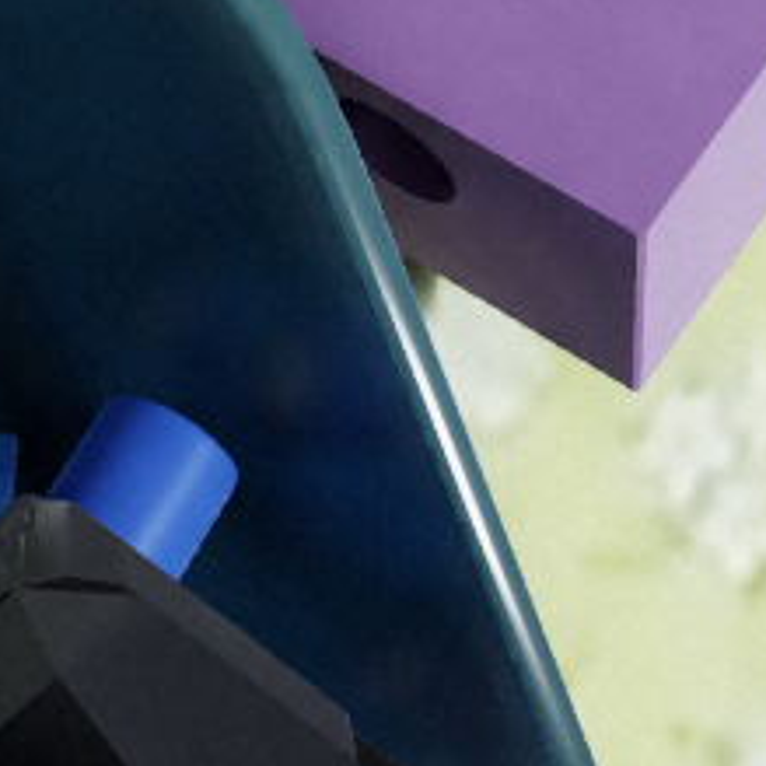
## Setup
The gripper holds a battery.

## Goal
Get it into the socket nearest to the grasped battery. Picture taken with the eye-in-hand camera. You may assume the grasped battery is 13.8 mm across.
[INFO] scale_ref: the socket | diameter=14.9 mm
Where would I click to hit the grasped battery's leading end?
[181, 426]
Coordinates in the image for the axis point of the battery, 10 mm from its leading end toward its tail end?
[125, 516]
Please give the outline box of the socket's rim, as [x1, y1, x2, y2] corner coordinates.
[325, 97, 456, 204]
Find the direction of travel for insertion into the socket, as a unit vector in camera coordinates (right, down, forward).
[0.59, -0.80, 0.11]
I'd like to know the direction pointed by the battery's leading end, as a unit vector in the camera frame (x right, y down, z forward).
[0.48, -0.82, 0.30]
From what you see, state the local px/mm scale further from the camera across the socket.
3.5
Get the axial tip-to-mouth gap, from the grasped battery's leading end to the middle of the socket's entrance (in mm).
33.0
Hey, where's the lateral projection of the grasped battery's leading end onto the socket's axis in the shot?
[181, 431]
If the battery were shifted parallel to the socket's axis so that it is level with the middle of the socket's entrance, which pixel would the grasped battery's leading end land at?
[392, 143]
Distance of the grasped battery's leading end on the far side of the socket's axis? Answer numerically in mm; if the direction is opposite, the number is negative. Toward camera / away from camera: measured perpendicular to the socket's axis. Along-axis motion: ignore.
-2.1
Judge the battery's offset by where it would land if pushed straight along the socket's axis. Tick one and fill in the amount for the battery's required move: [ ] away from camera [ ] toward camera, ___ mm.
Away from camera, 2.1 mm
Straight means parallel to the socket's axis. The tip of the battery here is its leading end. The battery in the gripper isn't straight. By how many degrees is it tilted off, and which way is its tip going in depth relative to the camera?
11°, tip away from the camera
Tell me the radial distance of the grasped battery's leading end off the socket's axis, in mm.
2.1
